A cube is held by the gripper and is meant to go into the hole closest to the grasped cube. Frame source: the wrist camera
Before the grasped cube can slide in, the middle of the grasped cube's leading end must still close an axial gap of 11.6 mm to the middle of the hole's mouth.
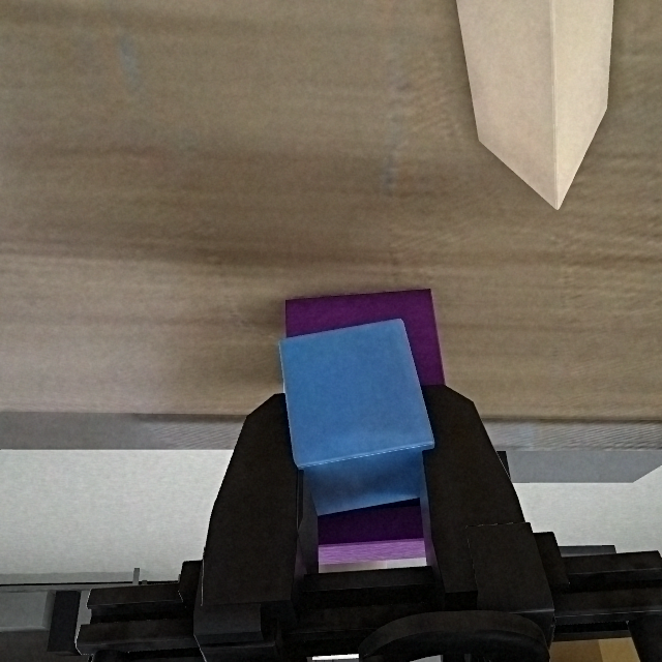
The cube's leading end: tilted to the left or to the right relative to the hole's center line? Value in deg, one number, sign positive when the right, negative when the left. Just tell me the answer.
1

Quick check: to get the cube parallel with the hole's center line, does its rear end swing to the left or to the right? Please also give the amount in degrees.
1 degree right

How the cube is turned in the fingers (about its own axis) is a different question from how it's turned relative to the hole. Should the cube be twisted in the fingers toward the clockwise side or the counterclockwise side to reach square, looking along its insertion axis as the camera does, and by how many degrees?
the clockwise side, 6 degrees

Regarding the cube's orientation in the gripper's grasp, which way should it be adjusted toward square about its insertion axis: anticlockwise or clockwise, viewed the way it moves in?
Clockwise

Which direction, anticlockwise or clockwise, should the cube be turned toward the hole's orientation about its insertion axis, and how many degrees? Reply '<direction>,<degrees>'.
clockwise,6

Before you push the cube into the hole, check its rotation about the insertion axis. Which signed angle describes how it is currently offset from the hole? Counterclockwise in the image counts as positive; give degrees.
+6°

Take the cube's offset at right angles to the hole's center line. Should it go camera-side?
No.

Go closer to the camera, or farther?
Farther.

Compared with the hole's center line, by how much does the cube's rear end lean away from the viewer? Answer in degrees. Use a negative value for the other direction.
4

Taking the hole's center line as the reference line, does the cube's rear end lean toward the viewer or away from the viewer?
Away
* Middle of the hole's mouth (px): [370, 448]
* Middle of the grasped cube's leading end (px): [359, 446]
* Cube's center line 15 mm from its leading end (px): [355, 417]
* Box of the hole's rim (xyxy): [313, 389, 433, 512]
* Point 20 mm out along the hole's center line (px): [369, 417]
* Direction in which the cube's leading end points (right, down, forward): [0.09, 0.56, 0.82]
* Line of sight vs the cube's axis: 24 degrees
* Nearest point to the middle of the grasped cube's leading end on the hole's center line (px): [370, 431]
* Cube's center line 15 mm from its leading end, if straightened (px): [357, 422]
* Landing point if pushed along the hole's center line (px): [360, 462]
